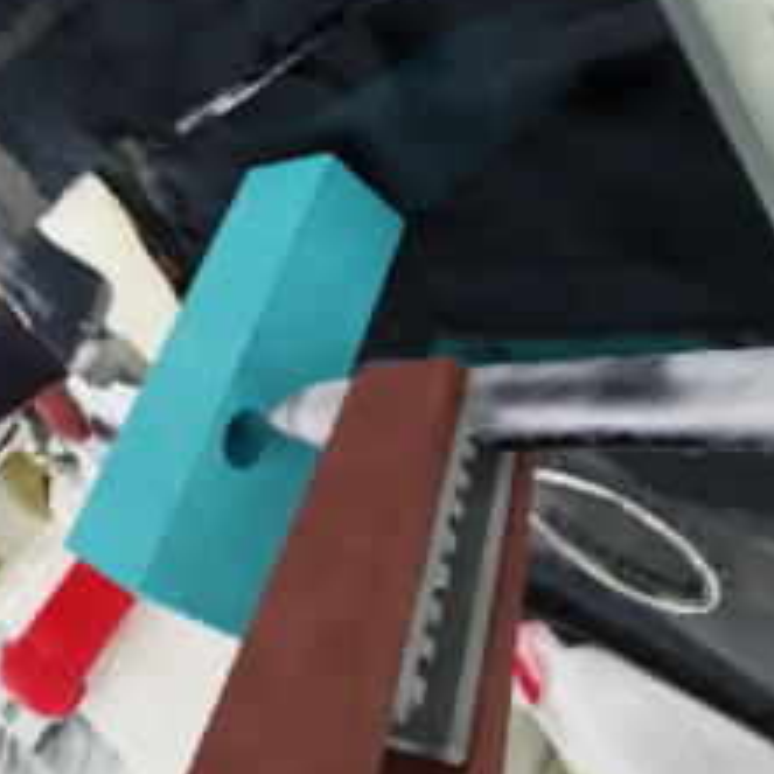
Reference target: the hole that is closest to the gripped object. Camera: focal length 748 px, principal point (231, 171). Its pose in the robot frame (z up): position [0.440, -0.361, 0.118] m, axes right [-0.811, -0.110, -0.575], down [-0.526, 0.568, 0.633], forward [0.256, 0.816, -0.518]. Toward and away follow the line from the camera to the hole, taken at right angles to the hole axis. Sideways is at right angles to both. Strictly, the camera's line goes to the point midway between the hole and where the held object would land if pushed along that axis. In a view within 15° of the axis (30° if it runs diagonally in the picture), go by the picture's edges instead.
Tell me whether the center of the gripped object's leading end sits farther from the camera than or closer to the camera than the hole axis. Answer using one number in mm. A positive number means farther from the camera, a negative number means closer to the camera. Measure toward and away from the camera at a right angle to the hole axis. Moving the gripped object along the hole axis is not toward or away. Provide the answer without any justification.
2.6
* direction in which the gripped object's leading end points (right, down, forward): [-0.58, 0.28, 0.77]

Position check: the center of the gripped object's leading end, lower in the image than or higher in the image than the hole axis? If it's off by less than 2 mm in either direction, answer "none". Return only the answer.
higher

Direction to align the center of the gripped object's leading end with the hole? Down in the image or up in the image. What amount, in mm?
4.9 mm down

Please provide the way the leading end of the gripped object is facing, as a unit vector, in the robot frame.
[0.52, 0.85, 0.11]
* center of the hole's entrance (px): (245, 438)
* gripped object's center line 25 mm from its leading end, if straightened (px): (364, 437)

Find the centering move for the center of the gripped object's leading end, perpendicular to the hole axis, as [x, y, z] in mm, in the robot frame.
[-0.1, 0.1, 5.6]
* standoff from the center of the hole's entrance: 2.7 mm
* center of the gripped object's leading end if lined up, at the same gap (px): (253, 441)
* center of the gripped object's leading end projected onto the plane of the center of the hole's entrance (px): (261, 414)
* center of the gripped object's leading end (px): (269, 416)
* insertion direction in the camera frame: [-0.58, 0.13, 0.80]

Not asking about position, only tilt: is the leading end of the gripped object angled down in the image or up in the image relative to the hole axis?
down

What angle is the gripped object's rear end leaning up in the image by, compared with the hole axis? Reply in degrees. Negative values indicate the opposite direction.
9
